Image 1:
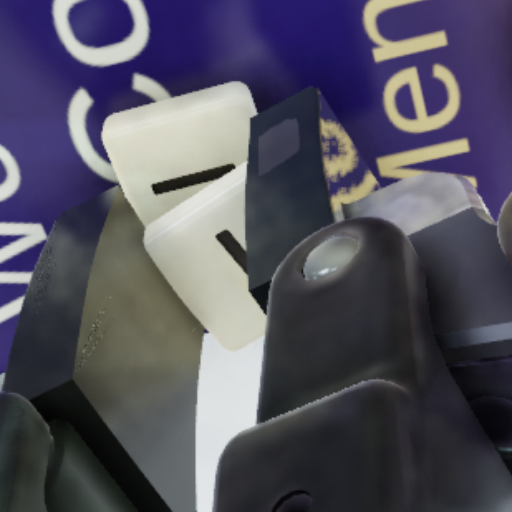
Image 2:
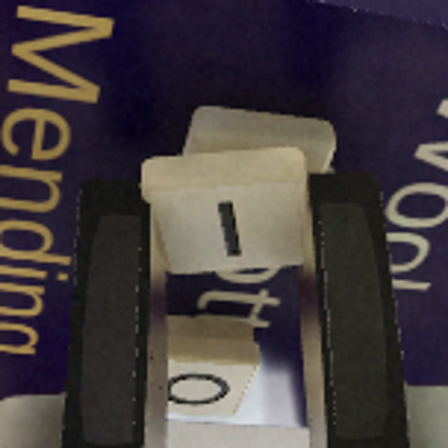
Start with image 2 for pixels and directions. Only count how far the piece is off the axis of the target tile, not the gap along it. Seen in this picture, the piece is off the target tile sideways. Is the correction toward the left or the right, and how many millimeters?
Toward the right, 3.1 mm

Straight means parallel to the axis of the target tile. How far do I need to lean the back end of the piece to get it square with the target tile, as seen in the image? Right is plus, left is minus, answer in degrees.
3°

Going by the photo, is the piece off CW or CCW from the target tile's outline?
It's off 19° CCW.

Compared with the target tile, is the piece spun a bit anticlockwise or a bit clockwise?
anticlockwise

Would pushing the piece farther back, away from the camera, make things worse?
No

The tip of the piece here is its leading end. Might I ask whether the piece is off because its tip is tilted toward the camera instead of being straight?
Yes

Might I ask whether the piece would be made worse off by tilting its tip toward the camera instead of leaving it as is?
Yes
